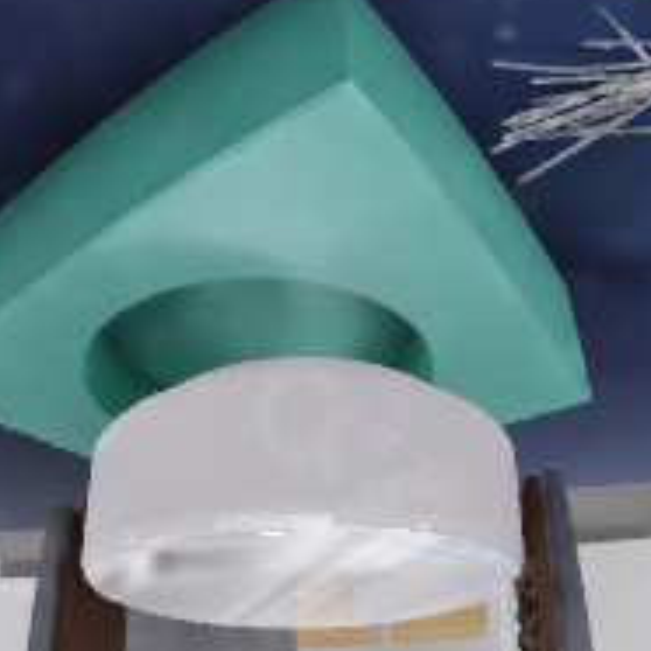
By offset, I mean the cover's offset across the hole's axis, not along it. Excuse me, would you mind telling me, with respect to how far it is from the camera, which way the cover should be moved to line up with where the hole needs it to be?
Farther from the camera

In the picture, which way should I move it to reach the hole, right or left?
left

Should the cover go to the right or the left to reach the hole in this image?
The left
